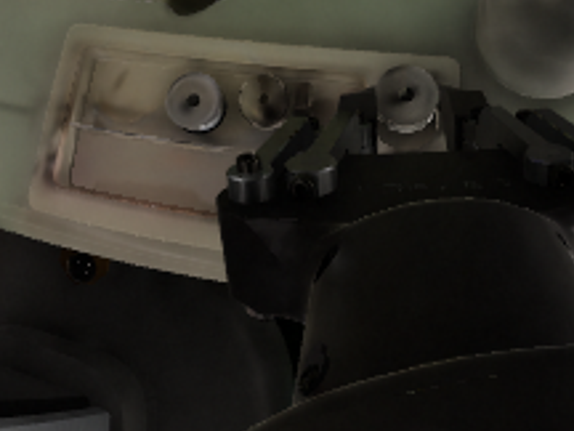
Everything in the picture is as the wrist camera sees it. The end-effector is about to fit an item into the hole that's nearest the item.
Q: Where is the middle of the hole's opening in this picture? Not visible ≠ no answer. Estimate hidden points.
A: (405, 117)
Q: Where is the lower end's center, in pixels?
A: (405, 102)
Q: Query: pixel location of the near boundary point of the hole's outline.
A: (398, 150)
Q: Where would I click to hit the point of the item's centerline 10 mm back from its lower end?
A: (406, 95)
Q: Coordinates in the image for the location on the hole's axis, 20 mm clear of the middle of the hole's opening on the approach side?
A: (407, 104)
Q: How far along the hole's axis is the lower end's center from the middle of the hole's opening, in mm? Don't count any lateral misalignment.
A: Unclear from nearly end-on: probably 0 to 12 mm. A look from the side would help.
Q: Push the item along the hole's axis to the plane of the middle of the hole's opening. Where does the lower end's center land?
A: (405, 103)
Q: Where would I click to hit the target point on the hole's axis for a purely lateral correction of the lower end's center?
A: (405, 117)
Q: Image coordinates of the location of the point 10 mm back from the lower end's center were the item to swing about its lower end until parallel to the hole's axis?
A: (406, 95)
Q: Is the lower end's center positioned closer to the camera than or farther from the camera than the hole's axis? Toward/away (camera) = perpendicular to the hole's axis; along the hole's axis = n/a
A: farther
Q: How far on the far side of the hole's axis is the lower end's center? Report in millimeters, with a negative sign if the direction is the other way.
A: 6
